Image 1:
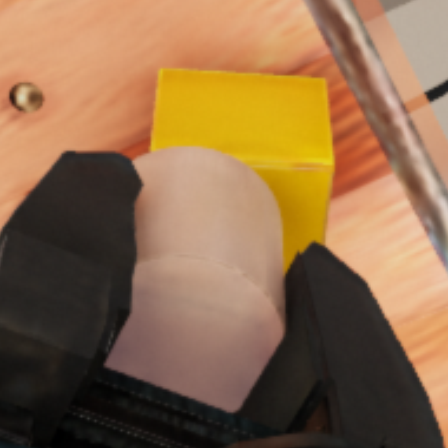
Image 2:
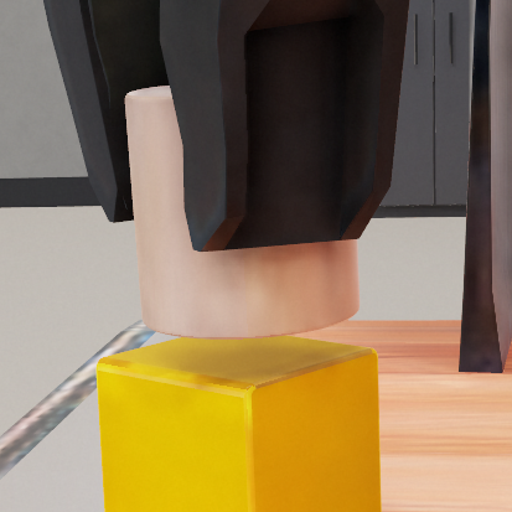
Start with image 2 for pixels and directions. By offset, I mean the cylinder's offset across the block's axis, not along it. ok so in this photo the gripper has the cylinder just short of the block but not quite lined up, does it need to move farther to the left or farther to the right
farther to the left

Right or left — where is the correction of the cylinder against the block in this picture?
Left

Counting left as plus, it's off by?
-2.1 mm

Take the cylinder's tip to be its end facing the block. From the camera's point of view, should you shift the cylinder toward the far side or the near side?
The far side

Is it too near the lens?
Yes
